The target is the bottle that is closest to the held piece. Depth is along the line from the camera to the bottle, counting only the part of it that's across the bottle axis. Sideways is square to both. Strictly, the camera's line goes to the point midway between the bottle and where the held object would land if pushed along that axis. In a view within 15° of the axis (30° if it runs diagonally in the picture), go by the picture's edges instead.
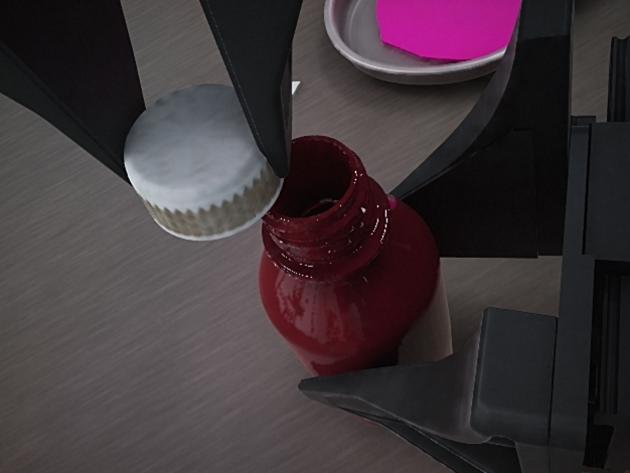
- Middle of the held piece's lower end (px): (215, 181)
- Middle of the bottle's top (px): (305, 176)
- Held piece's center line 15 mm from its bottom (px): (192, 134)
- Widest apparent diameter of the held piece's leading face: 142 px
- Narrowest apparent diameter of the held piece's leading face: 106 px
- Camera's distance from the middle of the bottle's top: 14.7 cm
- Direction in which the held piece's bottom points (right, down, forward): [0.17, 0.53, 0.83]

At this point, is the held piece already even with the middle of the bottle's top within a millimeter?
No
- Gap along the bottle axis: 11.5 mm
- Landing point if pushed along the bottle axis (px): (233, 208)
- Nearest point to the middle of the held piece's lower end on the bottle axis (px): (291, 147)

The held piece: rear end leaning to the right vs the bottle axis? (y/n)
Yes

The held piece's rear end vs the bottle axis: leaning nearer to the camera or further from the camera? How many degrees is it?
Further, 1°

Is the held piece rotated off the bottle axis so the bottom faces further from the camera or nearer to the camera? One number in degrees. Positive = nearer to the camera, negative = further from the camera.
1

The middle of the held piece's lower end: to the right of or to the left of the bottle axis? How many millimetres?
Left, 17.8 mm

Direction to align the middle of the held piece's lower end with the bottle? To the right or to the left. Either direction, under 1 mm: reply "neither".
Right
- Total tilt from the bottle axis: 5°
